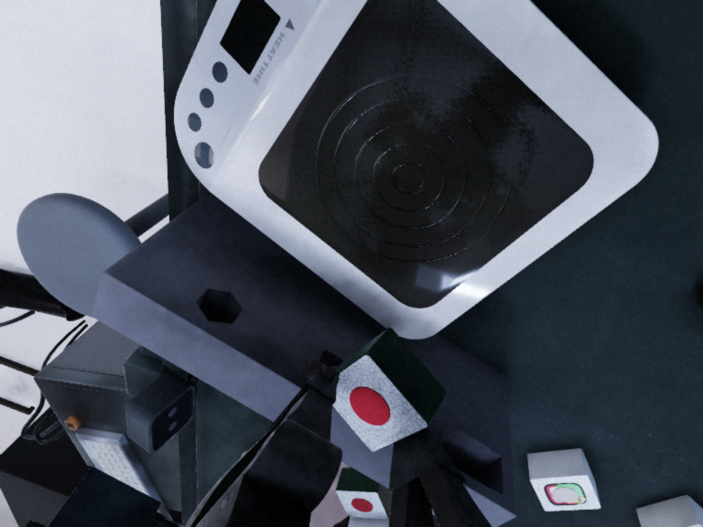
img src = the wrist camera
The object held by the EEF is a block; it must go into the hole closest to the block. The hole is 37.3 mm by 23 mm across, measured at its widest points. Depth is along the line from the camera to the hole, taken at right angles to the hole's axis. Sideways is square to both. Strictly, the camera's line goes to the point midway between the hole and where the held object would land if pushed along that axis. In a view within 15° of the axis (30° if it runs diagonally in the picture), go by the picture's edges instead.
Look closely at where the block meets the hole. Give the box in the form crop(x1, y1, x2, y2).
crop(210, 277, 460, 527)
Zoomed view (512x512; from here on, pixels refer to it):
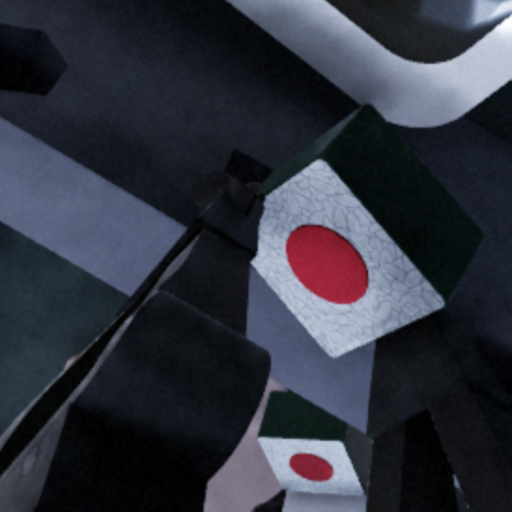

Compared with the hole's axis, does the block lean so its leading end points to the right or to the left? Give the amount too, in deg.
9 deg left

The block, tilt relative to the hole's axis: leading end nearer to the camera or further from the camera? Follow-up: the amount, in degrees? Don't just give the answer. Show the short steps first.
If it were straight, the block would be seen about 43° from end-on
It's seen about 41° from end-on
Its back end leans 43 - 41 = 2° nearer to the camera, so its leading end points further from the camera
Final answer: 2 deg further

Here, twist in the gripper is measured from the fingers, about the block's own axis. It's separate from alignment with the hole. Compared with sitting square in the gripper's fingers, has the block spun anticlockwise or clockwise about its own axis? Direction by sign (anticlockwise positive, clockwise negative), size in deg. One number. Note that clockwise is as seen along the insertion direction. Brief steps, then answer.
Across its leading end, its midline runs from [245, 199] to [354, 327]
Square in the fingers, that would run from [233, 219] to [363, 304]
So it's rolled about 20° clockwise
Final answer: -20

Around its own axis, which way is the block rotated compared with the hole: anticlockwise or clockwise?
Clockwise

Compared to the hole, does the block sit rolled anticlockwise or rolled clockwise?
Clockwise

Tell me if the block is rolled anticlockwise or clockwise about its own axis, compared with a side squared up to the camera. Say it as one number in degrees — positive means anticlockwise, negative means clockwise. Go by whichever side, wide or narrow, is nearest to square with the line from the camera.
16

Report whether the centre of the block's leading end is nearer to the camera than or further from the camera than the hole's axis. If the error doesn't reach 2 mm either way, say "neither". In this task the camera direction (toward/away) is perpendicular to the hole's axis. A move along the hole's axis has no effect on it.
Nearer

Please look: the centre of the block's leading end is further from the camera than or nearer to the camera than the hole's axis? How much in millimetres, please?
16.8 mm nearer

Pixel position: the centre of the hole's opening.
[286, 218]

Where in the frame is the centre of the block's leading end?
[299, 262]

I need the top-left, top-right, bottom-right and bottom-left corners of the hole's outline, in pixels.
[234, 146], [359, 221], [341, 295], [205, 213]

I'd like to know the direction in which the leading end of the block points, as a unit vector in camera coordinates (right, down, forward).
[-0.56, 0.54, 0.62]

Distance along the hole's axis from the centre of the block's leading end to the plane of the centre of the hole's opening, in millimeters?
10.7 mm

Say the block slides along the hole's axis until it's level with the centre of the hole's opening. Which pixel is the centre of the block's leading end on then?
[276, 286]
